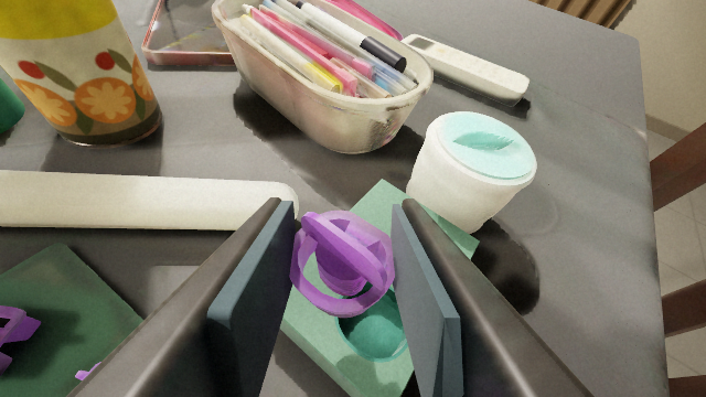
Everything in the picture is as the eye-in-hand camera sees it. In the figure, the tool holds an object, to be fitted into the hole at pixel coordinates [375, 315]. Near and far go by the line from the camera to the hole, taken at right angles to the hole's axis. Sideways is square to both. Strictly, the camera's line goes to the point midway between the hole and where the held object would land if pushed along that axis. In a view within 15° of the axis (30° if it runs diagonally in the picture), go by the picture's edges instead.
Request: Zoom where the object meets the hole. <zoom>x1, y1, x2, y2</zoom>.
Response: <zoom>150, 97, 450, 397</zoom>
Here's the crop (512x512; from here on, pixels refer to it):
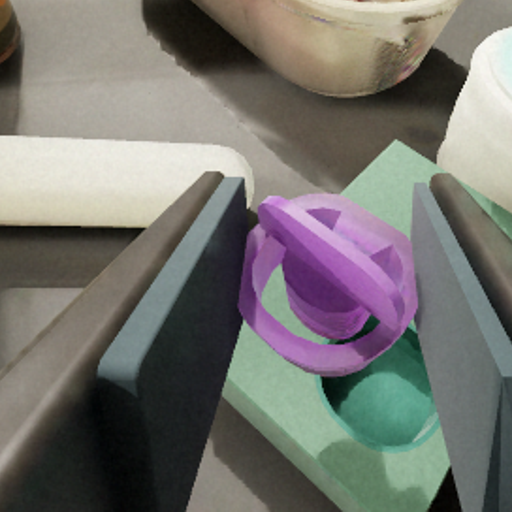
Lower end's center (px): (328, 299)
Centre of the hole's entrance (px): (384, 372)
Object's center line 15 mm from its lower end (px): (327, 259)
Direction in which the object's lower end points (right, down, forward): [-0.02, 0.61, 0.79]
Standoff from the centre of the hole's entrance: 34.8 mm
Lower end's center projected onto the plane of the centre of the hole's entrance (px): (310, 360)
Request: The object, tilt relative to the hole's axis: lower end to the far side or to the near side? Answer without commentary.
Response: Far side
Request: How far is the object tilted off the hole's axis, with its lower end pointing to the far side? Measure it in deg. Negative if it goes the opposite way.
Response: 4
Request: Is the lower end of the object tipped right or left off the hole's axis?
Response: Right
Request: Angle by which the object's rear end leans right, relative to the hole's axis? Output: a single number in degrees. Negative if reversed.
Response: -6
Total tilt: 7°
